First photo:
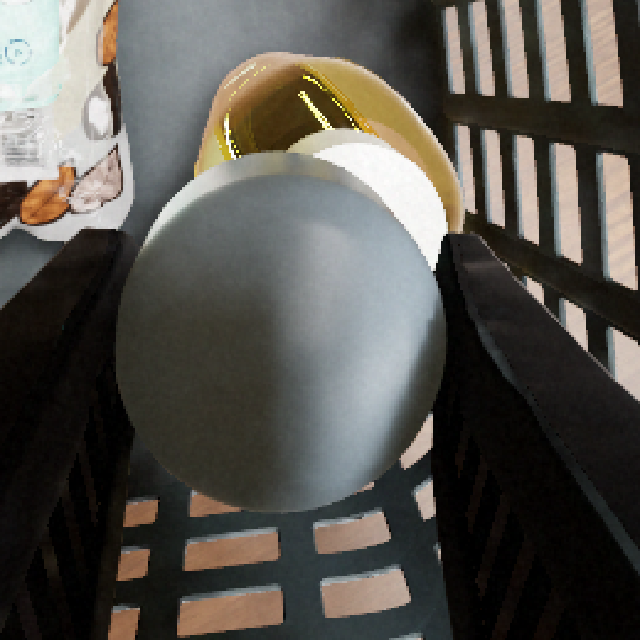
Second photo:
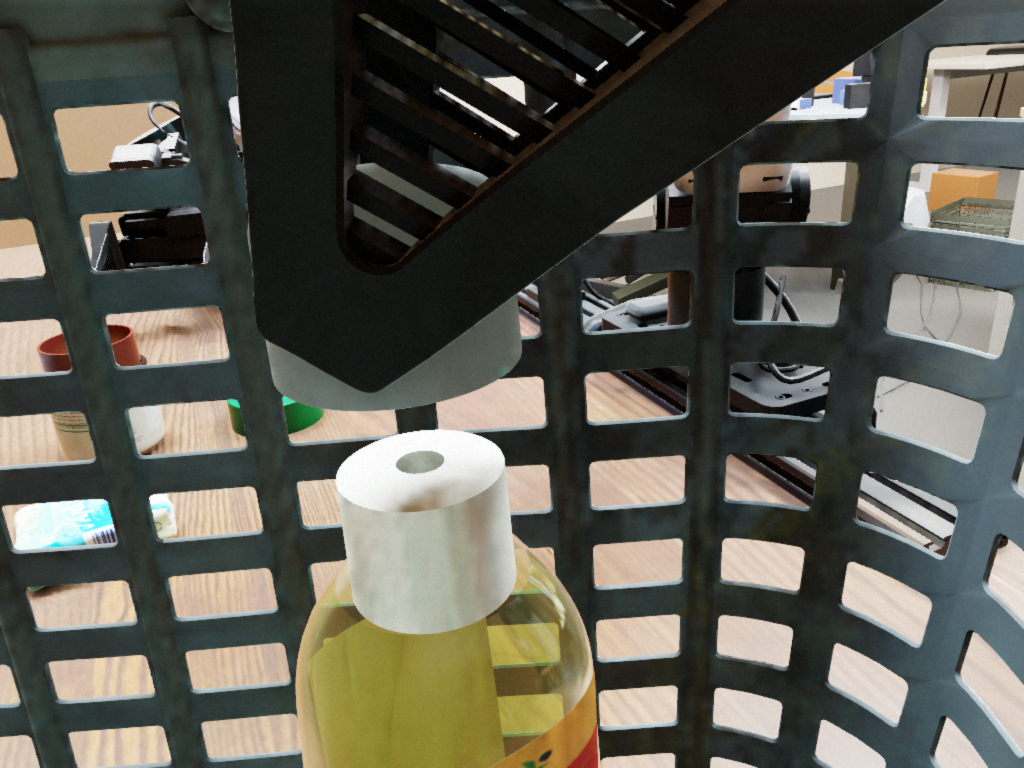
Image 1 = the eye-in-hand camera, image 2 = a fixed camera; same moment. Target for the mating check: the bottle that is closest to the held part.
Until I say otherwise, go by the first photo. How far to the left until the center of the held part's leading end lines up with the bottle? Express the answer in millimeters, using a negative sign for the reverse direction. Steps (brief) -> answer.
Leading end at [276, 290], bottle at [356, 236]
Gap along the axis ≈ 22.9 mm
Pushed straight on, it lands at [273, 250]
Its miss has a component of 83.3 px to the left
Scale that way ≈ 6.69 px/mm
Offset = 83.3 / 6.69 = 12.5 mm
So: -12.5
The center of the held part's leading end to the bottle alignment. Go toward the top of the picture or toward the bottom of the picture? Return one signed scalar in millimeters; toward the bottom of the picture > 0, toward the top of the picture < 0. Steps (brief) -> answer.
Leading end at [276, 290], bottle at [356, 236]
Gap along the axis ≈ 22.9 mm
Pushed straight on, it lands at [273, 250]
Its miss has a component of 11.8 px toward the bottom of the picture
Scale that way ≈ 6.73 px/mm
Offset = 11.8 / 6.73 = 1.8 mm
So: -1.8
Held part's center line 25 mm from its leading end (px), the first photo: [284, 359]
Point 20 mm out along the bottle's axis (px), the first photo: [374, 268]
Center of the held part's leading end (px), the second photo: [399, 359]
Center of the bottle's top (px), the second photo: [420, 462]
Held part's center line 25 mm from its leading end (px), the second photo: [374, 175]
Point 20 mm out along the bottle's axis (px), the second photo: [405, 348]
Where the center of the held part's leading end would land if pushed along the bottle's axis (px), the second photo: [418, 502]
